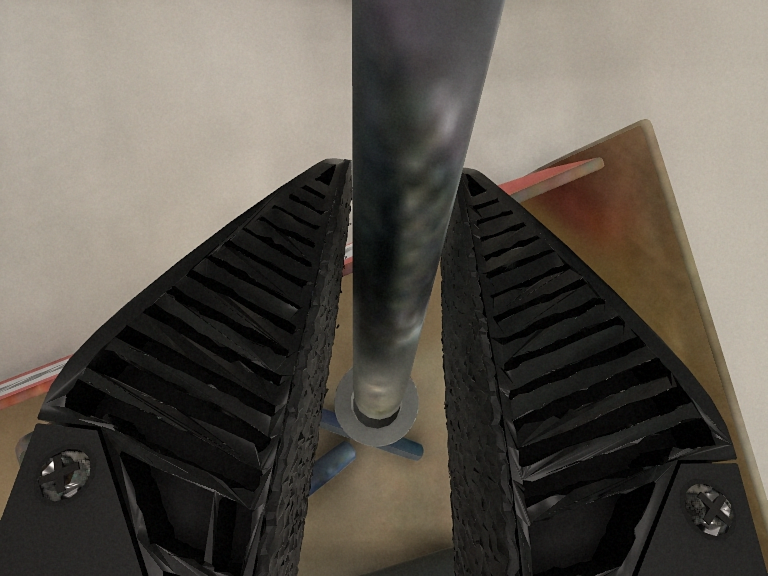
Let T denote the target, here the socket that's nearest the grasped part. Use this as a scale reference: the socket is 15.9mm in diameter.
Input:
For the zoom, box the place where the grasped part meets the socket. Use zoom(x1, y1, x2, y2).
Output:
zoom(290, 290, 480, 480)
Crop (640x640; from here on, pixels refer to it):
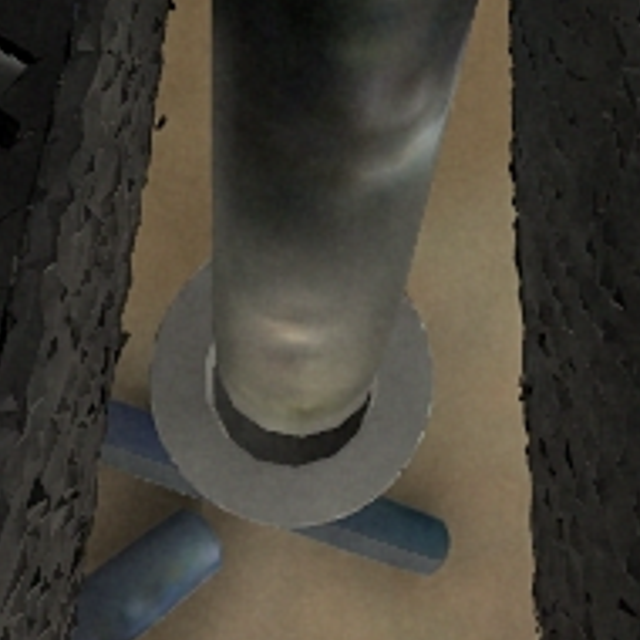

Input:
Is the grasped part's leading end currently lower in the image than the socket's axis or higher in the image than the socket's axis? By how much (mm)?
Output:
higher, 0.4 mm

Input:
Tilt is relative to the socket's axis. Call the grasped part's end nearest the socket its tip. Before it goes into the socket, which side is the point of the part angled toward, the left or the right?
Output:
It's angled toward the left.

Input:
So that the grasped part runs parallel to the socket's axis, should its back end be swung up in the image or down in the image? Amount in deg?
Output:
down, 17.4 deg

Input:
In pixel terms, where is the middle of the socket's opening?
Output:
(291, 375)

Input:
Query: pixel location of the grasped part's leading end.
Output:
(296, 362)

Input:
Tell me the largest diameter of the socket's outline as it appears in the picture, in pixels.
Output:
180 px

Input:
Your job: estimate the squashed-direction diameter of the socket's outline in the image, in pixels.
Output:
171 px

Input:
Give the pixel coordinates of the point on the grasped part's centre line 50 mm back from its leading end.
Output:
(338, 25)

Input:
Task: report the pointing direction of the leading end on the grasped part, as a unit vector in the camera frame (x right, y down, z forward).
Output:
[-0.06, 0.59, 0.81]

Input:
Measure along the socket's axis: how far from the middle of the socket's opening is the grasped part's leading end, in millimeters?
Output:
Can't tell exactly when looking along the axis: about 1 to 16 mm. A side view would settle it.

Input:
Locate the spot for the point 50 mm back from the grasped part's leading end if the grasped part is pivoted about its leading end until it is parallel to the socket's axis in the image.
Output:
(296, 287)

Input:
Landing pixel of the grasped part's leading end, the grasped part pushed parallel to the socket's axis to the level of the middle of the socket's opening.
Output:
(296, 371)
